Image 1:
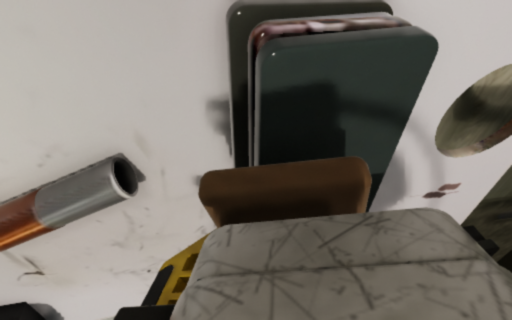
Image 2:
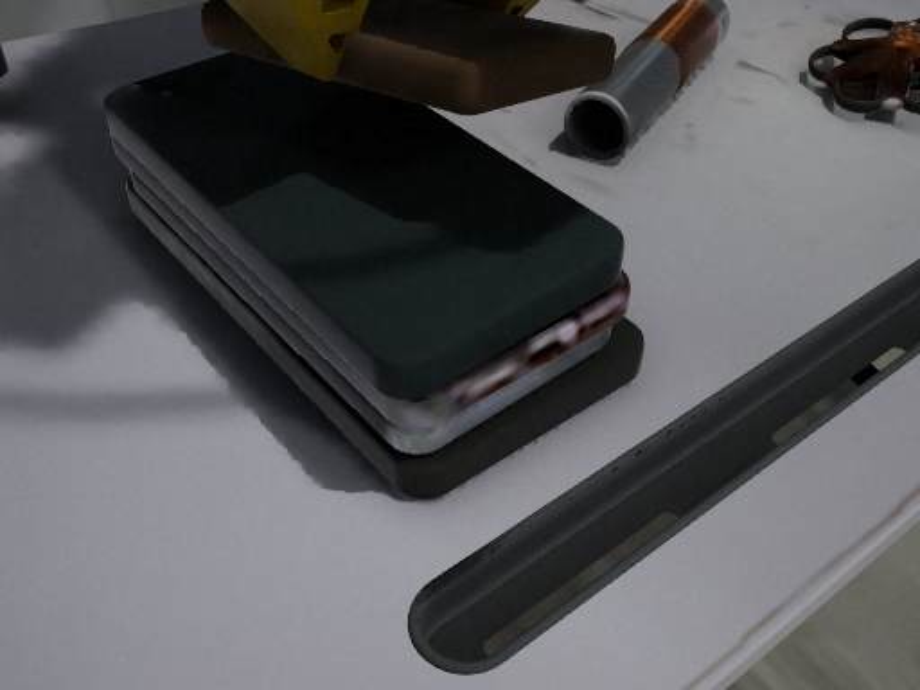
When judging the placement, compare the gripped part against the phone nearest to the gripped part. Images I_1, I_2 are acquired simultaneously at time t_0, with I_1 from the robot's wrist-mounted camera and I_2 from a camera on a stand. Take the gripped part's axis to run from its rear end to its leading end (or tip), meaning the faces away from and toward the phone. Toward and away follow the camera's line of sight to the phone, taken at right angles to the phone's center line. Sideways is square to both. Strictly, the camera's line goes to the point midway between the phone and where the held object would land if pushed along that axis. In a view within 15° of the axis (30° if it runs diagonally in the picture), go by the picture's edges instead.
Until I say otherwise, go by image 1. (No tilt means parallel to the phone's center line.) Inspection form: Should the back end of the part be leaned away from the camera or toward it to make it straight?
The back end should be leaned 4.0° toward the camera.
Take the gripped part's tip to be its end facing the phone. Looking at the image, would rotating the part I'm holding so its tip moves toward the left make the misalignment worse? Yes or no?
No
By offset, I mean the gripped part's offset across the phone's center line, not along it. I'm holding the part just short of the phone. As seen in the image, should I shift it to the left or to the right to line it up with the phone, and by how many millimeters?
To the right, 23.3 mm
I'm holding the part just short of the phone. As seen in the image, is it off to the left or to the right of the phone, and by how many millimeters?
To the left, 23.3 mm
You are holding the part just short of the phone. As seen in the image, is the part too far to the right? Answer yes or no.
No
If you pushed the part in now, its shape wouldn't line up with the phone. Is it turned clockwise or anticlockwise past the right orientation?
It's turned anticlockwise past it.
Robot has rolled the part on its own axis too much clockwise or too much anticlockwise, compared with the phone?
anticlockwise
